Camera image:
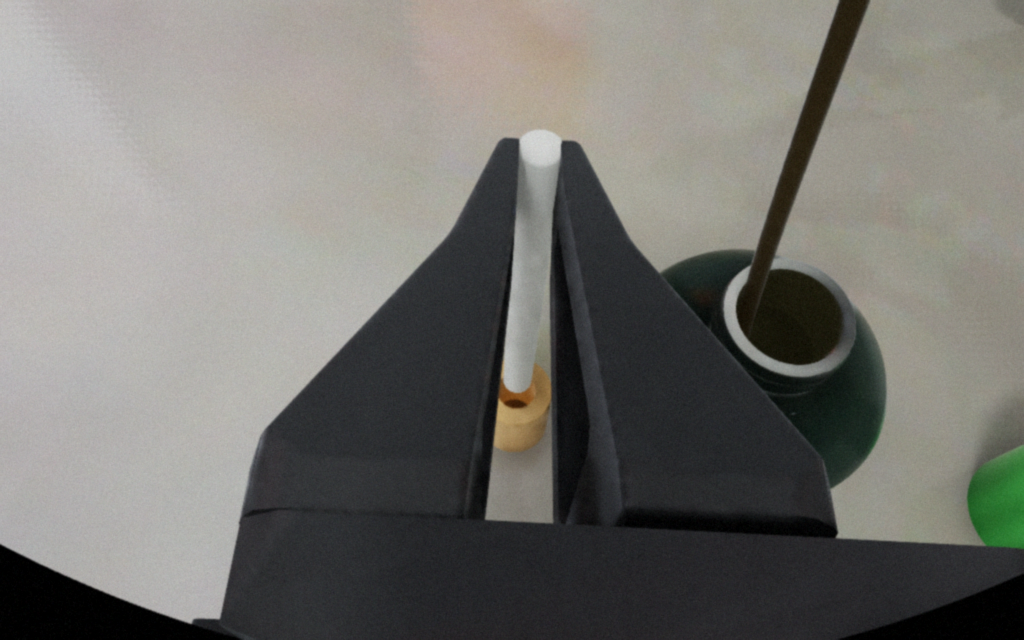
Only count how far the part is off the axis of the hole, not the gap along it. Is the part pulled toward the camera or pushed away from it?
pushed

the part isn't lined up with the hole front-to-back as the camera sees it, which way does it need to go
forward, toward the camera

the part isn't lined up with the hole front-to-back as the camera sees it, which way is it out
back, away from the camera
